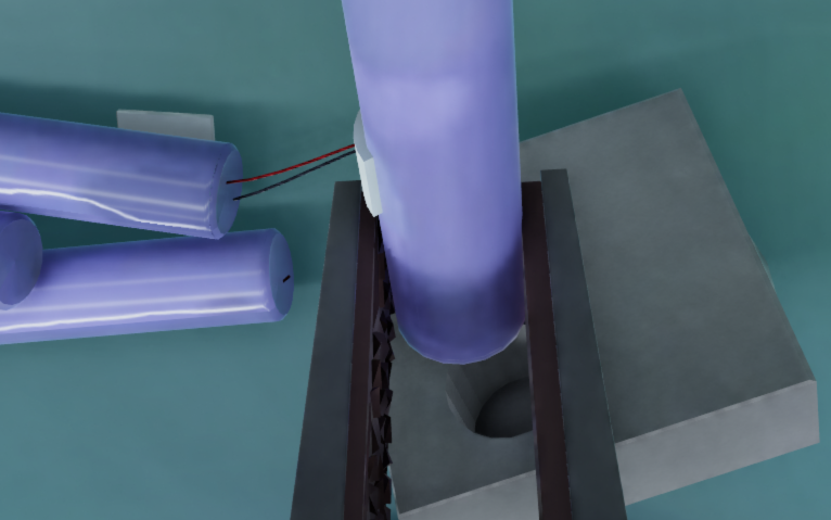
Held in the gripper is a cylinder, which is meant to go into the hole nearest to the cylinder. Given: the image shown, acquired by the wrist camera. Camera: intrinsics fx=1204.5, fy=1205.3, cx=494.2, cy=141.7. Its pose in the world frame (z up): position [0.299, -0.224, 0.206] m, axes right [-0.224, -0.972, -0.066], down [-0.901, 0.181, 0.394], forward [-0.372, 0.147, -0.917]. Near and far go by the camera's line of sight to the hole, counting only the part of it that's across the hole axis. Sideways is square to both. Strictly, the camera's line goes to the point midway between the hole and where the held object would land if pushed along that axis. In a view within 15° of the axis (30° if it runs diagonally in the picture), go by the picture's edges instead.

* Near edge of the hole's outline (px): [531, 430]
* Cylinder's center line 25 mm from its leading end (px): [448, 193]
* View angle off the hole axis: 30°
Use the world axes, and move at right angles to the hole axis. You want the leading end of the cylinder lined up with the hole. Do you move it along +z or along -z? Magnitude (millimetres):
1.4 mm +z
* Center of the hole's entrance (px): [505, 379]
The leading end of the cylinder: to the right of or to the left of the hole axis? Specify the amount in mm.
1.5 mm left
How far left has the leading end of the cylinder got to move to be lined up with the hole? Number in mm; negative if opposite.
-1.5
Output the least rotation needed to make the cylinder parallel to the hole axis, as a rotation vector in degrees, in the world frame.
[-5, -6, 10]
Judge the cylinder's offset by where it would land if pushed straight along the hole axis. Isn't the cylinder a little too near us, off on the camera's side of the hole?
No
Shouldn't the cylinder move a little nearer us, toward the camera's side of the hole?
Yes
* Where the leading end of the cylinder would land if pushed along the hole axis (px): [490, 371]
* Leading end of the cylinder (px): [461, 314]
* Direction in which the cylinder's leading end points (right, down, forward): [0.04, 0.70, 0.71]
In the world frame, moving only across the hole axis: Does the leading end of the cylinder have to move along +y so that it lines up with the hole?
No
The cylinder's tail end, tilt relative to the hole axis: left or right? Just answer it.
Right
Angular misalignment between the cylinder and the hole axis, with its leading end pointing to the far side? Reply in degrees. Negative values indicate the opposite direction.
-2
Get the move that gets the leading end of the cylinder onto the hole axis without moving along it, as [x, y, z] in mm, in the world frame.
[-0.8, -2.3, 1.4]
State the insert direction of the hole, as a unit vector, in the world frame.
[-0.88, 0.00, -0.48]
